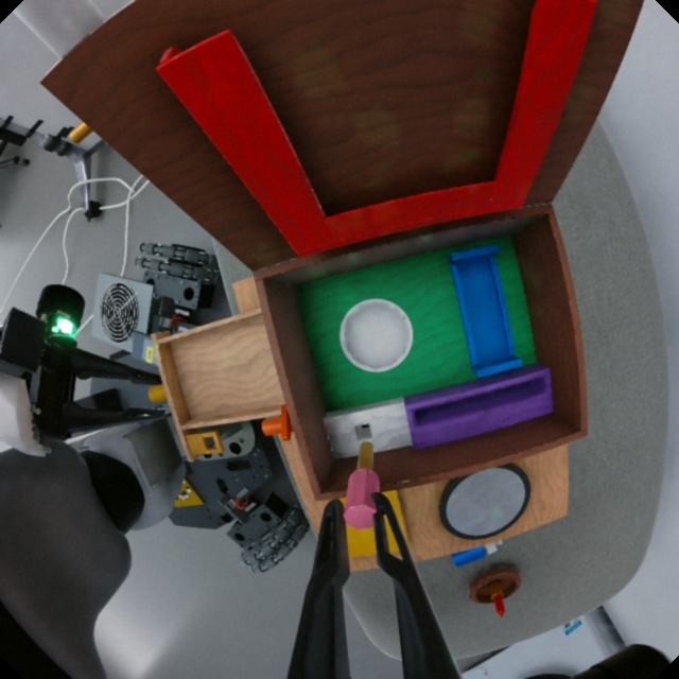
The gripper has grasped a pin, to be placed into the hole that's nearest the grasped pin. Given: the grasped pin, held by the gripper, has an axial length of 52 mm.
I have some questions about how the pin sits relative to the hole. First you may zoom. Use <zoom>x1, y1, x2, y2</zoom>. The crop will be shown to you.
<zoom>320, 390, 430, 500</zoom>
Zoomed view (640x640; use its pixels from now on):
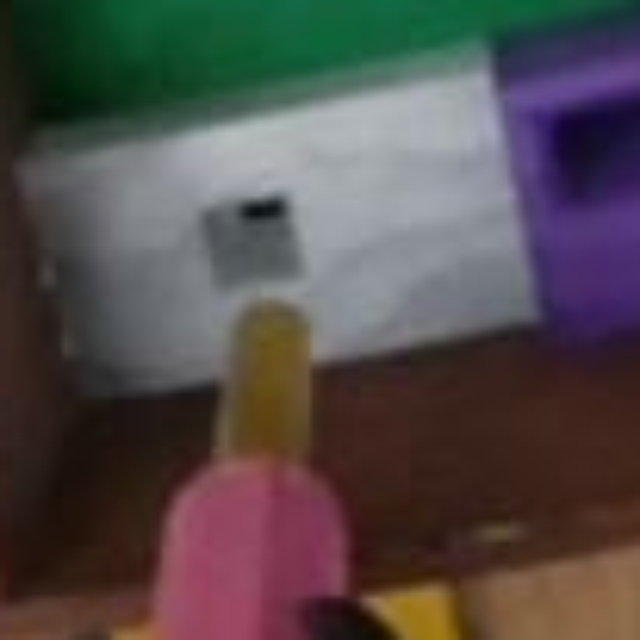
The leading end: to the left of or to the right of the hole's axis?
right
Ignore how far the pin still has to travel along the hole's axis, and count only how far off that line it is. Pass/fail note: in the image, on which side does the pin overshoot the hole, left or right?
Right
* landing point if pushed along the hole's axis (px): [286, 224]
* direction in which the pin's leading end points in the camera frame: [0.11, -0.19, 0.98]
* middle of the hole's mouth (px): [256, 245]
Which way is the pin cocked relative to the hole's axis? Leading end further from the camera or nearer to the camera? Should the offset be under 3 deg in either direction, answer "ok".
nearer
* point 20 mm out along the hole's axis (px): [238, 336]
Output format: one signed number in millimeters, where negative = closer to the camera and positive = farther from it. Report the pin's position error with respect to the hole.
-2.5
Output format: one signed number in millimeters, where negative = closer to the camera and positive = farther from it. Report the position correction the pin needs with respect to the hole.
2.5
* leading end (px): [272, 314]
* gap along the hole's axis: 20.0 mm
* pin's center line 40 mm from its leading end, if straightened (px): [227, 575]
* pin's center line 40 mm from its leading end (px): [249, 622]
